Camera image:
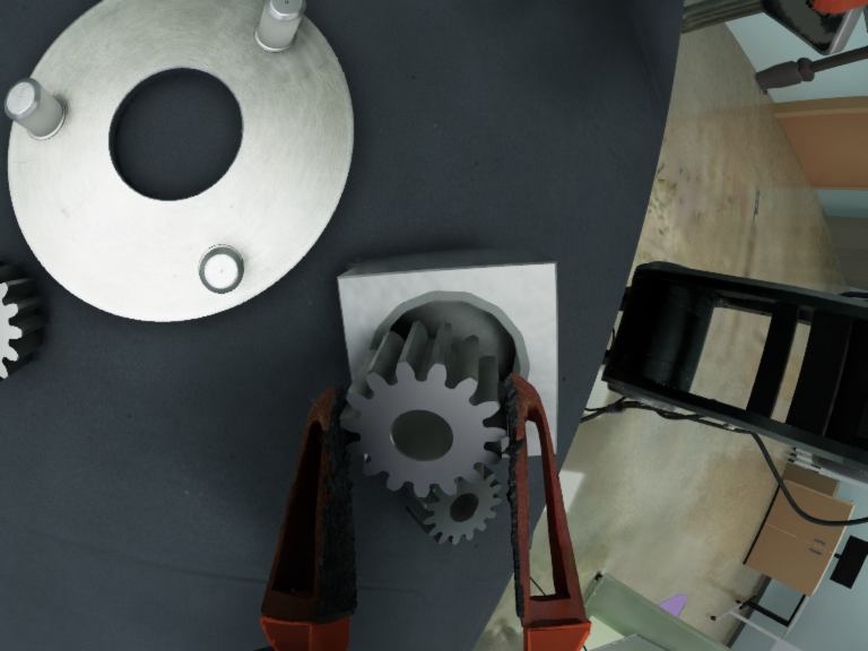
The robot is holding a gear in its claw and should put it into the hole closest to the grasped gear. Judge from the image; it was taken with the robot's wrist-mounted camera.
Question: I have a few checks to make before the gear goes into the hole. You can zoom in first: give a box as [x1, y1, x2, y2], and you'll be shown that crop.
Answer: [270, 180, 570, 480]
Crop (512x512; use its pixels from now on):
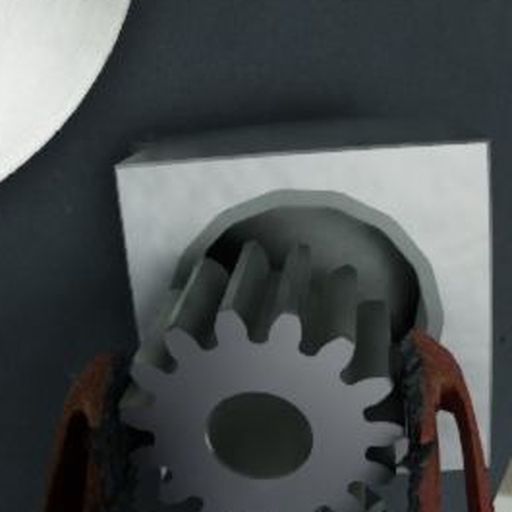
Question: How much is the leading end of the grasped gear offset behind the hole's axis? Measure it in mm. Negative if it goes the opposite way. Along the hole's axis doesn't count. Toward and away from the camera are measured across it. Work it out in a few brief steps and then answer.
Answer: Leading end at (276, 353), hole at (303, 326)
Gap along the axis ≈ 4.2 mm
Pushed straight in, it lands at (278, 344)
Its miss has a component of 22.2 px away from the viewer
Scale that way ≈ 5.2 px/mm
Offset = 22.2 / 5.2 = 4.3 mm
So: 4.3
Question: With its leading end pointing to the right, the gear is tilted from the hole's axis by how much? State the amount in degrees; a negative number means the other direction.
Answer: 0
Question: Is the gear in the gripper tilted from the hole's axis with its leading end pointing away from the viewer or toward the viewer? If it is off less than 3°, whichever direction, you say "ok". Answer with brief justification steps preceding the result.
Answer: Leading end at (276, 353)
20 mm back along its center line: (262, 417)
If it were straight, that would be at (265, 404)
The difference has a component of 13.2 px away from the viewer
At about 5.84 px/mm, that's 13.2 / 5.84 = 2.3 mm
Its tail end leans asin(2.3 / 20) = 7° that way, so its leading end points toward the viewer
So: Toward
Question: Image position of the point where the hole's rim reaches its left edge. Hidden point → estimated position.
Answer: (181, 304)
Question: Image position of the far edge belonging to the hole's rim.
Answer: (283, 433)
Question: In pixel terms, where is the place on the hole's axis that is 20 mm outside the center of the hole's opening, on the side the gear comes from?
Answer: (297, 372)
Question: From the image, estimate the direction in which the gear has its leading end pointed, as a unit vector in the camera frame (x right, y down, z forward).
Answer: [0.10, -0.36, 0.93]
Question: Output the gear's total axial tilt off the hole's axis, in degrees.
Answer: 7°
